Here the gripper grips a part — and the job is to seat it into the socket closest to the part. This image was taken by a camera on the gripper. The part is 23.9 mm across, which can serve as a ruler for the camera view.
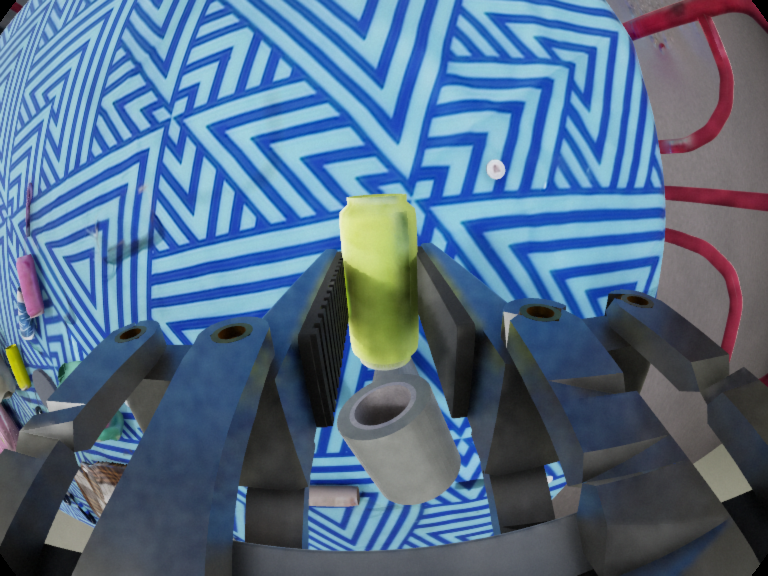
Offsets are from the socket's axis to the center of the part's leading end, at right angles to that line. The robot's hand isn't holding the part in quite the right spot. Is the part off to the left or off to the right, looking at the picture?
It's off to the right.

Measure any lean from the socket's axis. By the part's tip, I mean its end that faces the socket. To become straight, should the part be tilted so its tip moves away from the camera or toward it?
It should be tilted so its tip moves toward the camera.

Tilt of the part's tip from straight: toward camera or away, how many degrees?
Away, 9°

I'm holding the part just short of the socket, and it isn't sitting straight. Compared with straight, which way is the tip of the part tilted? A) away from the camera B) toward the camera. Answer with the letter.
A

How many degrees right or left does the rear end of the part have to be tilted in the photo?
18° left.

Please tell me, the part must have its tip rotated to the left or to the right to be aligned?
To the right.

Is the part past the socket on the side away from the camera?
No

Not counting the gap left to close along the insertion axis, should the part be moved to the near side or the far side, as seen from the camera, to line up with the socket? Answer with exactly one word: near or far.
far
